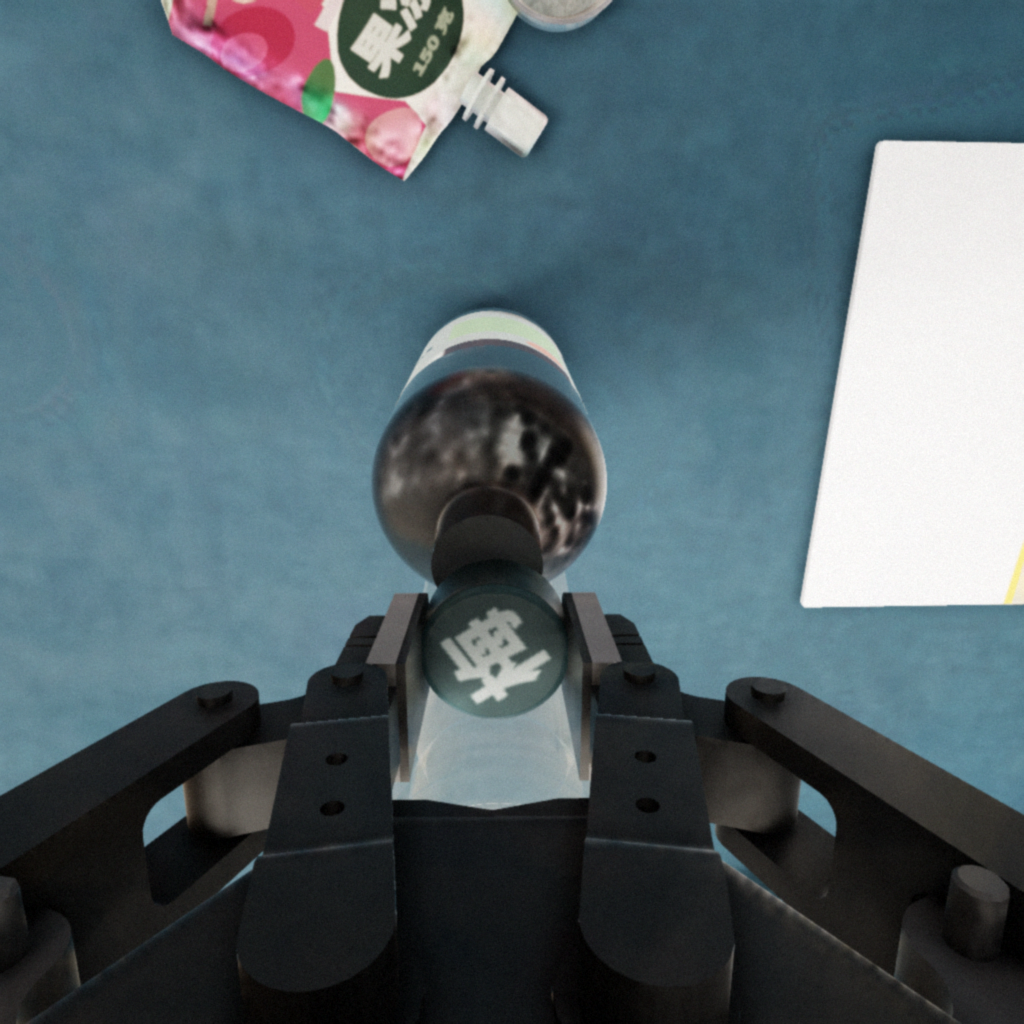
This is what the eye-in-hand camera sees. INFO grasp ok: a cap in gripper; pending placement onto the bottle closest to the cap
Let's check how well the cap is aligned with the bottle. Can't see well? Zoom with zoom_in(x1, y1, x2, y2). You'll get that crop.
zoom_in(390, 390, 710, 710)
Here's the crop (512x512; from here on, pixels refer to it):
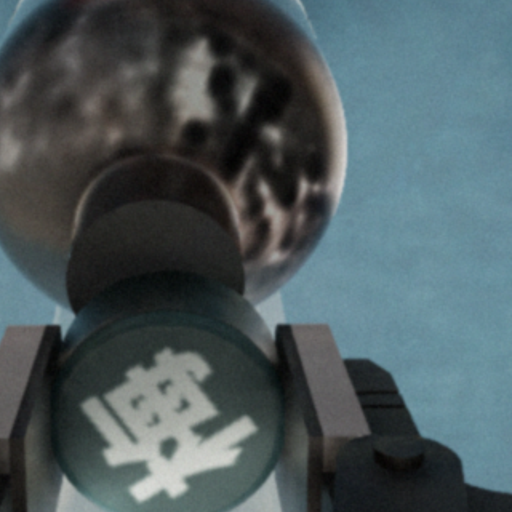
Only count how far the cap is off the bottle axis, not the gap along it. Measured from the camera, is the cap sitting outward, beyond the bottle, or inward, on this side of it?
Outward
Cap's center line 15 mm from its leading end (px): [167, 426]
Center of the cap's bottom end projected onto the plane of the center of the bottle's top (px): [168, 357]
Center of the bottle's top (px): [155, 282]
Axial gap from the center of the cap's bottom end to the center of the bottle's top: 4.3 mm
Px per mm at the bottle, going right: 7.5
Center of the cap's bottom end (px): [168, 373]
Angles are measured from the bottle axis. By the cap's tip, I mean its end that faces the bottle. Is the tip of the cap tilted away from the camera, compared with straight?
Yes
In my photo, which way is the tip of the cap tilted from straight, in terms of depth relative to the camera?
Away from the camera
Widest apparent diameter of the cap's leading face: 221 px
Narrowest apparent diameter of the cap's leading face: 201 px
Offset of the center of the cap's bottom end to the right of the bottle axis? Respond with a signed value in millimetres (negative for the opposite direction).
1.8
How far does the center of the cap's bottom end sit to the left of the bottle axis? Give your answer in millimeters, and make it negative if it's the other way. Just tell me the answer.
-1.8
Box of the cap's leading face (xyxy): [58, 270, 278, 471]
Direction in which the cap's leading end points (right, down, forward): [-0.01, -0.29, 0.96]
